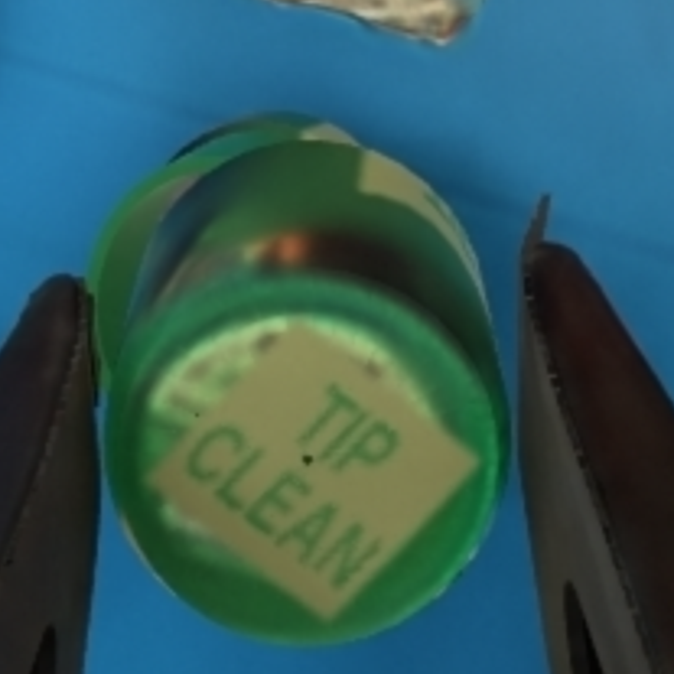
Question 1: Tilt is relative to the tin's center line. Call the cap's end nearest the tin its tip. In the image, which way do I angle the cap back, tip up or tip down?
Tip down
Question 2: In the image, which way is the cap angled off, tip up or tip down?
Tip up
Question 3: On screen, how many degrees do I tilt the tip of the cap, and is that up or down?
15°, down
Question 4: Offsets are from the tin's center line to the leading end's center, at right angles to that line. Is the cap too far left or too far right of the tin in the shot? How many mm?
Right, 10.9 mm
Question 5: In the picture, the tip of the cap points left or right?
left
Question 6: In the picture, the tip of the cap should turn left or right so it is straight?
right
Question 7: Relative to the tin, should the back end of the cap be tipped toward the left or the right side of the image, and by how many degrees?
Toward the left side, 14 degrees
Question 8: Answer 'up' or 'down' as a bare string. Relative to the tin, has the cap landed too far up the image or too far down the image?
up
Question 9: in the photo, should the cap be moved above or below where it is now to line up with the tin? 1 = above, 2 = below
2
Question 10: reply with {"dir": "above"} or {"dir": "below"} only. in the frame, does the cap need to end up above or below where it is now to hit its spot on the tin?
{"dir": "below"}
